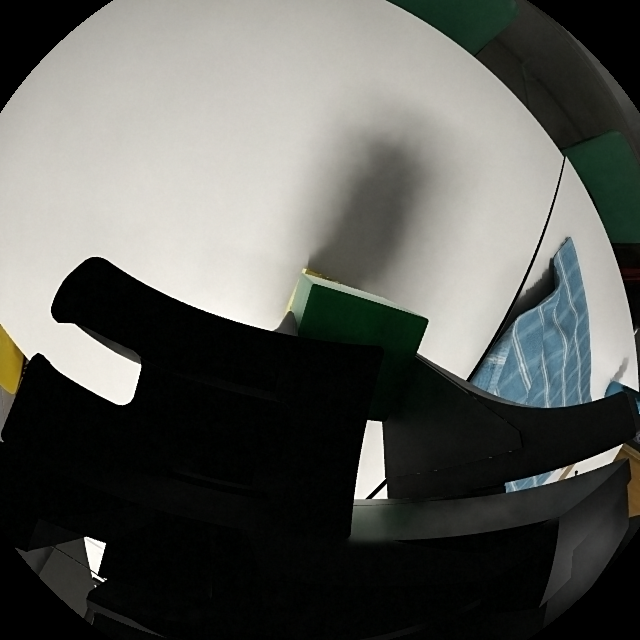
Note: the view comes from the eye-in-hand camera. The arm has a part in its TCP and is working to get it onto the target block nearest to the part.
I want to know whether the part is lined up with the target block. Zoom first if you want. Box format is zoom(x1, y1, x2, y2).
zoom(230, 220, 430, 420)
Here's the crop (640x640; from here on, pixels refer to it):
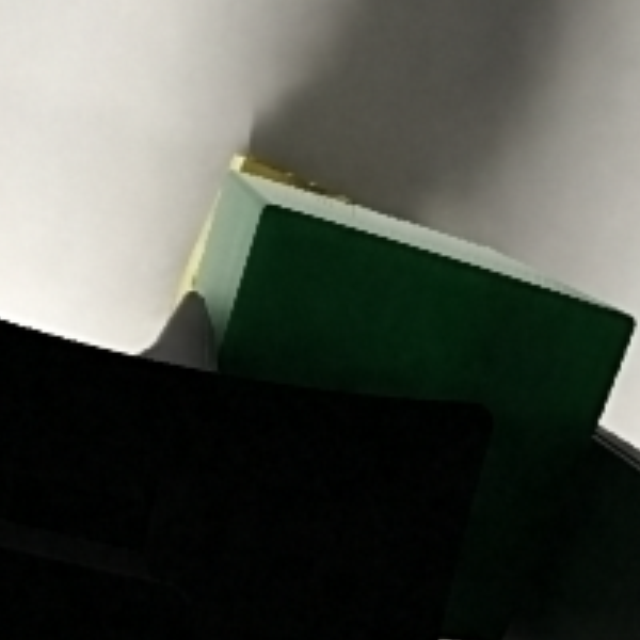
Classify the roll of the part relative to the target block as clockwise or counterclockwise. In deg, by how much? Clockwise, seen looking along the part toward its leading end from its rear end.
7° counterclockwise
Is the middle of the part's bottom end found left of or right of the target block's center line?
Left
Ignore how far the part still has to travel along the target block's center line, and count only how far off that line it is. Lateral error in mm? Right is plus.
-3.0 mm
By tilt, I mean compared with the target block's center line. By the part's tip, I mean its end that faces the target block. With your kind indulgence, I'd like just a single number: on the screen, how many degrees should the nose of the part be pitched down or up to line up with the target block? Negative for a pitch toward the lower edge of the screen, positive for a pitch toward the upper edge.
-3°
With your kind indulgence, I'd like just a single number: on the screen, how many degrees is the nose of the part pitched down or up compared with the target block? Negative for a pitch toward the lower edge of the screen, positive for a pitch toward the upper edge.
+3°
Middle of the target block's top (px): (300,293)
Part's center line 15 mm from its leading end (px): (341,371)
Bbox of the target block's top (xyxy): [162, 153, 435, 423]
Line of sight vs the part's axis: 20°
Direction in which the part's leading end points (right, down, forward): [-0.15, -0.25, 0.96]
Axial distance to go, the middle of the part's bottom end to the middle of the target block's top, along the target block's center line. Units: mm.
Can't tell exactly when looking along the axis: probably 43 to 64 mm. A look from the side would settle it.
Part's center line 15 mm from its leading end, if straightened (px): (338,366)
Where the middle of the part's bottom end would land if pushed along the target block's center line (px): (288,293)
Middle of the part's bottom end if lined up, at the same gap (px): (340,344)
